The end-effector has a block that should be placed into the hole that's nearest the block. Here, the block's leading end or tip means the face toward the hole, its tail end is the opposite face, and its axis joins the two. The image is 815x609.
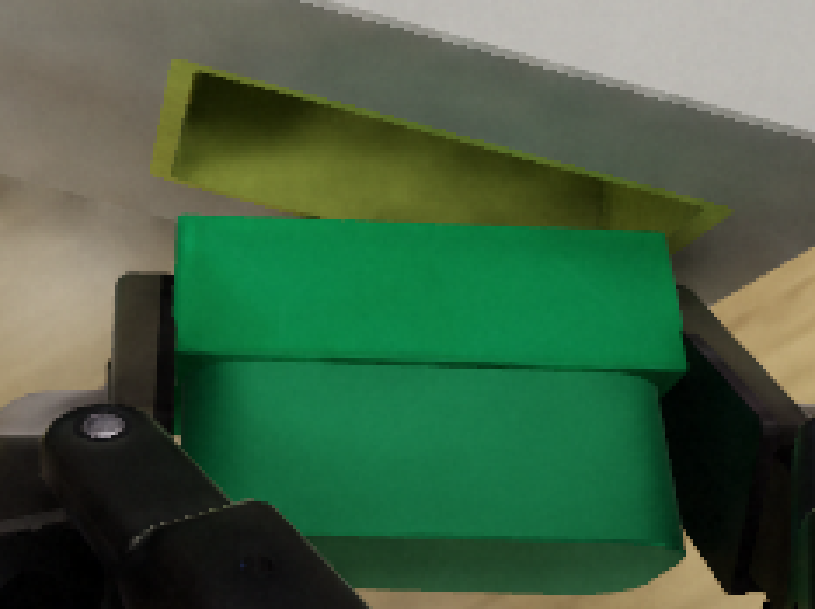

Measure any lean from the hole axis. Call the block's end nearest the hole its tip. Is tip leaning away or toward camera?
away
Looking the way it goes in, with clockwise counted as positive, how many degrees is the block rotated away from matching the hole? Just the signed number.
-6
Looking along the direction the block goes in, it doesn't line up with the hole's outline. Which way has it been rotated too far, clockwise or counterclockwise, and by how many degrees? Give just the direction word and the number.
counterclockwise 6
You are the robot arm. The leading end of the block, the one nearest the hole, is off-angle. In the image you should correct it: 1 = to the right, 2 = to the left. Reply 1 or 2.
1
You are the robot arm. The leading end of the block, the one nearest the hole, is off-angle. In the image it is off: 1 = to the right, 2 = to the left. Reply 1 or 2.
2
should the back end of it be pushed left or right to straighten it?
left
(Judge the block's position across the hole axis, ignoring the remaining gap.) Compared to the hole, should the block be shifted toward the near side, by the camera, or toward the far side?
Toward the near side, 4 mm.
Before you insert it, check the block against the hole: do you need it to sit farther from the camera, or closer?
Closer
